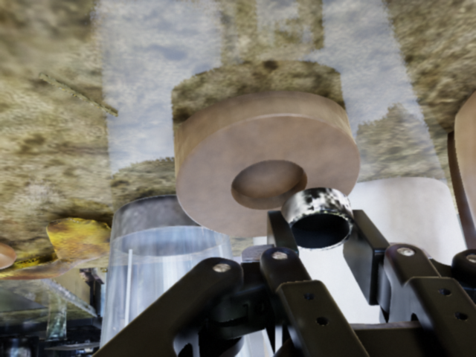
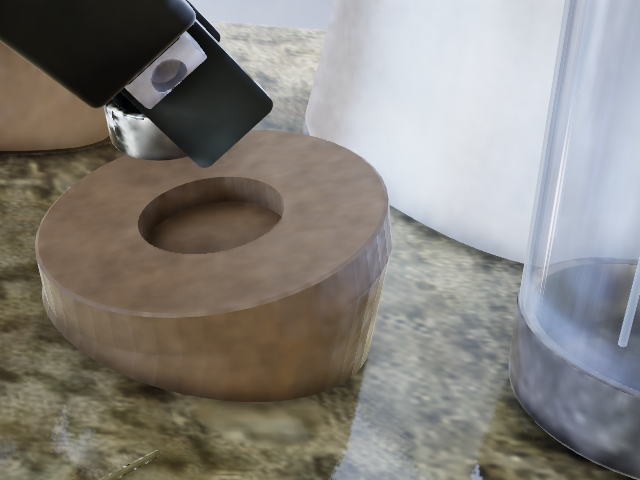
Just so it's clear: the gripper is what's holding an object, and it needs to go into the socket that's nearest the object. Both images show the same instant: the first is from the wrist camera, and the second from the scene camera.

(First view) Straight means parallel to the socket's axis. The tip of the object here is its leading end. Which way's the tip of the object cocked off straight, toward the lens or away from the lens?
Away
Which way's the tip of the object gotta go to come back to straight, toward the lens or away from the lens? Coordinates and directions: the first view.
Toward
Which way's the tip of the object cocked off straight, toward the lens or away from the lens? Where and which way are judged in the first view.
Away
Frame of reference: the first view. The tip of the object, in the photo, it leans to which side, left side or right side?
right
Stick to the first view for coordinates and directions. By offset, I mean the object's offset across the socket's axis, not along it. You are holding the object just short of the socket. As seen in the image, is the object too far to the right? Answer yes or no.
Yes
